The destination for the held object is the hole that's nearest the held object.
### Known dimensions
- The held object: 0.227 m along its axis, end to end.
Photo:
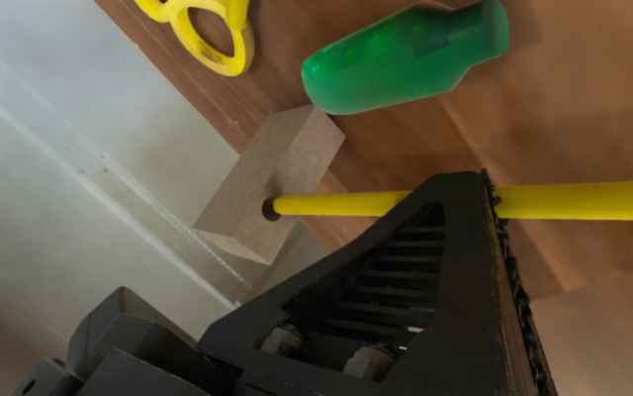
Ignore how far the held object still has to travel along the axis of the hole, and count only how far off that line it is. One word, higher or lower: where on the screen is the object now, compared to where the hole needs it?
higher
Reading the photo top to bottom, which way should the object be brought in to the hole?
Toward the bottom
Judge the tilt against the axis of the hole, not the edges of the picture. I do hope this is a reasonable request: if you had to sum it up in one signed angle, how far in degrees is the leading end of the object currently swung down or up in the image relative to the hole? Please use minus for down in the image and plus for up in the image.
-2.8°
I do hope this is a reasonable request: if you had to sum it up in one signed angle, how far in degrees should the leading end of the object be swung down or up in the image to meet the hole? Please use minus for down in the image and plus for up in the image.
+2.8°
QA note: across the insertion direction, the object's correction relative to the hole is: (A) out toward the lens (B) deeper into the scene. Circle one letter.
A
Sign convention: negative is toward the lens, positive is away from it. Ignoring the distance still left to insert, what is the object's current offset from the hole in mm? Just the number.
1.9
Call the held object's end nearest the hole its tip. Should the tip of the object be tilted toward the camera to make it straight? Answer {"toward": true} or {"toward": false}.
{"toward": false}
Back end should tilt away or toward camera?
toward
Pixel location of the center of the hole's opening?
(272, 209)
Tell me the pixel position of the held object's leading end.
(278, 205)
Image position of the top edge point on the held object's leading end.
(278, 197)
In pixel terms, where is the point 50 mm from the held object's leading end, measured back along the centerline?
(363, 205)
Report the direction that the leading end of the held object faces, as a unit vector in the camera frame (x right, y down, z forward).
[-0.66, 0.01, 0.75]
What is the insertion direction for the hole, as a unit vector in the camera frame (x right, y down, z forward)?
[-0.62, -0.03, 0.78]
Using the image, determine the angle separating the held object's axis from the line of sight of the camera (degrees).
36.0°
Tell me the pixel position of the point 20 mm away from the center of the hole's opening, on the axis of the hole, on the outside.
(299, 211)
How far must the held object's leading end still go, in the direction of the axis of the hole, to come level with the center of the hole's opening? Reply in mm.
1.4 mm
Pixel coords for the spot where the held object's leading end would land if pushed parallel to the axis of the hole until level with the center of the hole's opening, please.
(276, 205)
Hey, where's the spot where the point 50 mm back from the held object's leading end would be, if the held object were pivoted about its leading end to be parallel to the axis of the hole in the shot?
(358, 211)
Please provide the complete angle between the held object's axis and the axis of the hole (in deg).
3.8°
